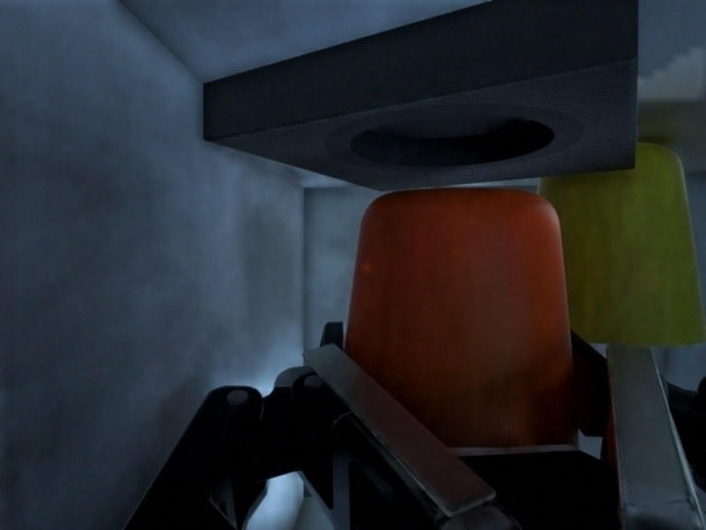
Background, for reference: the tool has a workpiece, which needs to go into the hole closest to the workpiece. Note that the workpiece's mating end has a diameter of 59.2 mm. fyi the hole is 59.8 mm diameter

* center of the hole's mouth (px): (447, 146)
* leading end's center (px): (456, 193)
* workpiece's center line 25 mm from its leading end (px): (454, 273)
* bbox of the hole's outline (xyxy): [348, 114, 554, 166]
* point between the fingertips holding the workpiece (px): (436, 334)
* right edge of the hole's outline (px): (552, 140)
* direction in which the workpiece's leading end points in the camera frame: [0.01, -1.00, -0.07]
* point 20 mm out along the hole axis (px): (446, 212)
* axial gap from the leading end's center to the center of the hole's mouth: 13.7 mm
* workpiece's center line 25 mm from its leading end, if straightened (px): (456, 274)
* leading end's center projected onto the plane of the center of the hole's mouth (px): (456, 148)
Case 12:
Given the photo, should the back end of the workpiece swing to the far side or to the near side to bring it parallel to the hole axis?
near side
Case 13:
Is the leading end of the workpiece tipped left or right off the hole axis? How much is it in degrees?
1.2° right
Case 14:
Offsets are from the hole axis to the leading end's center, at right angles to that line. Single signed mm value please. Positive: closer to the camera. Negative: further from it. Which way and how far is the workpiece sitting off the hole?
-3.6
